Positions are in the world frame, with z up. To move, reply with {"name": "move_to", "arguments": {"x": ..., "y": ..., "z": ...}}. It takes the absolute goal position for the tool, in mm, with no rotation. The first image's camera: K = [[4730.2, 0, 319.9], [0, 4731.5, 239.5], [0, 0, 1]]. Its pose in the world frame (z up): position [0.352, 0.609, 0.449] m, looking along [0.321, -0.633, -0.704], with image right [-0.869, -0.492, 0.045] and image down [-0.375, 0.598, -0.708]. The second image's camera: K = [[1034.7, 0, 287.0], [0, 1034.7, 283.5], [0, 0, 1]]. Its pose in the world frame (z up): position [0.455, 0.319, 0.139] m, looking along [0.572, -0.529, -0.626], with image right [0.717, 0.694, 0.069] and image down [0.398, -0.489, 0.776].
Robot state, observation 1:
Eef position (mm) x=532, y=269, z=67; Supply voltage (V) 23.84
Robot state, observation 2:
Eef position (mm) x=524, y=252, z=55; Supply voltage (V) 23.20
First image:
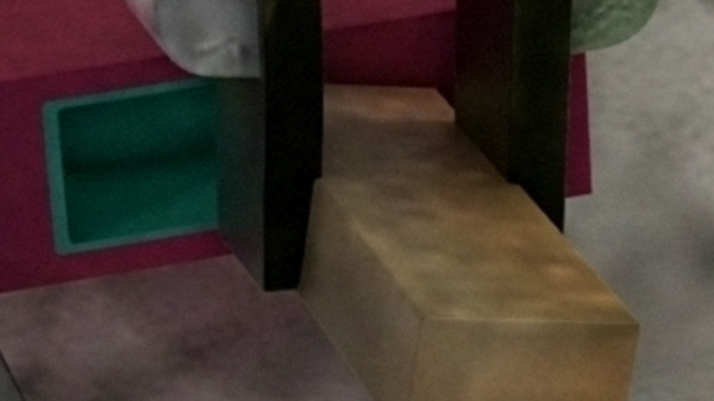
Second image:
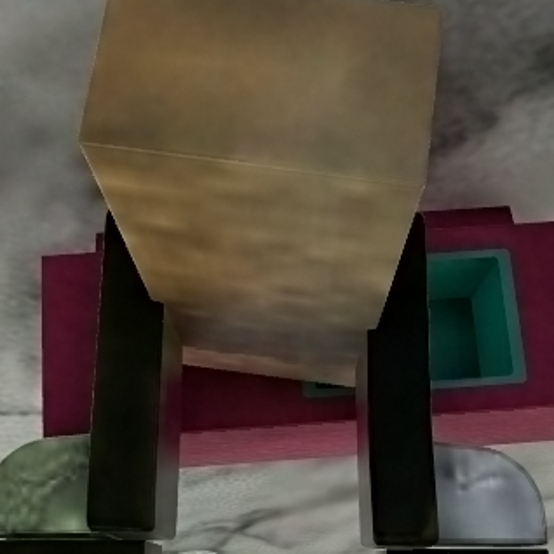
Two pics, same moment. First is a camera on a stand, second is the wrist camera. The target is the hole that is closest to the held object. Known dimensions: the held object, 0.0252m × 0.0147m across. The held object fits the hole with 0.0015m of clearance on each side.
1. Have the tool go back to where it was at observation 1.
{"name": "move_to", "arguments": {"x": 532, "y": 269, "z": 67}}

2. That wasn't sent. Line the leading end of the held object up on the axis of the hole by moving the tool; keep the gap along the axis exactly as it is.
{"name": "move_to", "arguments": {"x": 538, "y": 265, "z": 55}}
